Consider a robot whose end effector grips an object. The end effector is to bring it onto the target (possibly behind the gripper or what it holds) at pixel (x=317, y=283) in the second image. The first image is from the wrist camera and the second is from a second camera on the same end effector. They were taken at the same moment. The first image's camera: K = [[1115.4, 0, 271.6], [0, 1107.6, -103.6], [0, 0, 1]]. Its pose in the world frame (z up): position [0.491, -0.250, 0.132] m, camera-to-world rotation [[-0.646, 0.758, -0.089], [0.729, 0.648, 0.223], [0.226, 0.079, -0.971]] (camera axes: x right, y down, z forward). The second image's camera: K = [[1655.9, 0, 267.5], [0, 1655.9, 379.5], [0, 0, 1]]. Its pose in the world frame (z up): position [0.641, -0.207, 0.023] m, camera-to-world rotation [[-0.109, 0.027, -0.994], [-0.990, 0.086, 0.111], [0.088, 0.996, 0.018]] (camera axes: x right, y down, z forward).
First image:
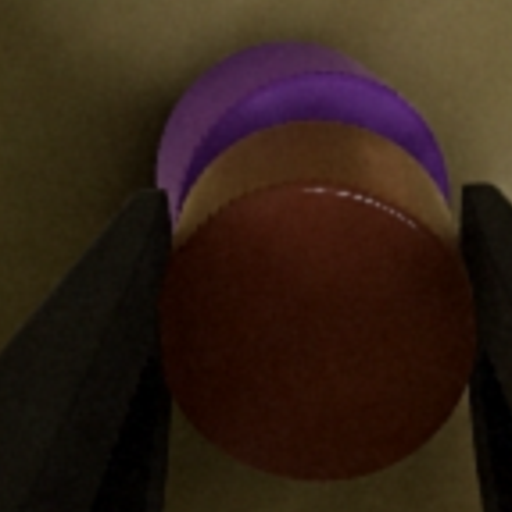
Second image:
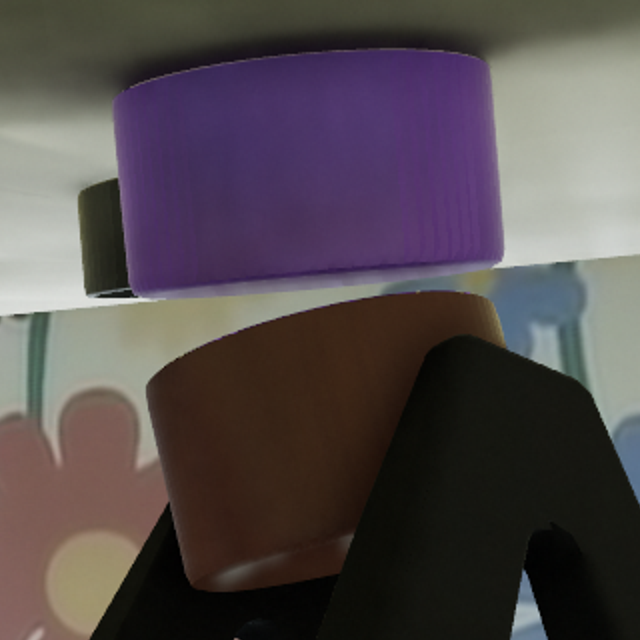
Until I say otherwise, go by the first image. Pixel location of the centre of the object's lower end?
(315, 253)
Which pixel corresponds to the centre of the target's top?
(318, 212)
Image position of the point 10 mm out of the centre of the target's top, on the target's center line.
(344, 247)
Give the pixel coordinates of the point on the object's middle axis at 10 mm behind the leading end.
(315, 300)
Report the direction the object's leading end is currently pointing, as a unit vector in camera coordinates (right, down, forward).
[0.04, -0.13, 0.99]
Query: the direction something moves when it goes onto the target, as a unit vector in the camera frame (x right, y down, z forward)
[-0.23, -0.08, 0.97]
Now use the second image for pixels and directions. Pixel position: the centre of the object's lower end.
(319, 351)
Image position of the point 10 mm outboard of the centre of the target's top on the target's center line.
(328, 402)
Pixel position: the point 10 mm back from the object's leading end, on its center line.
(348, 468)
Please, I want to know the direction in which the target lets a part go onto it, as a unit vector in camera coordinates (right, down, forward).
[-0.09, -1.00, -0.02]
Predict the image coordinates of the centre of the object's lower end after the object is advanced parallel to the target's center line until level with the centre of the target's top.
(313, 282)
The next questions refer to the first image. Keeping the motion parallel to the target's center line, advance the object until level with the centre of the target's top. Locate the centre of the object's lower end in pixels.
(301, 233)
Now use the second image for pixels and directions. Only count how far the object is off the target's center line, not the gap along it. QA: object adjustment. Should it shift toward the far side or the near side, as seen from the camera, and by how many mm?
Far side, 3 mm
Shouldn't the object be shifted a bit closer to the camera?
No
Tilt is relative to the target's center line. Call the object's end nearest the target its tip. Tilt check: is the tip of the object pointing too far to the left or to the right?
left
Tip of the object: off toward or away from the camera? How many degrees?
Away, 13°
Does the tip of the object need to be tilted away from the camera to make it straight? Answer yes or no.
no
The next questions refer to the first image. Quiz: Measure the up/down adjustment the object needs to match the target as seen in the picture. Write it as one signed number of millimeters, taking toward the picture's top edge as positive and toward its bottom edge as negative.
+2 mm
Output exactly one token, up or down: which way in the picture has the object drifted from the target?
down
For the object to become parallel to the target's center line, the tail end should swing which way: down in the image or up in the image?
up
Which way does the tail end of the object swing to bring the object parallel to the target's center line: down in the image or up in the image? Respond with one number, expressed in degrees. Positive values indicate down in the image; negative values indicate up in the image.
-3
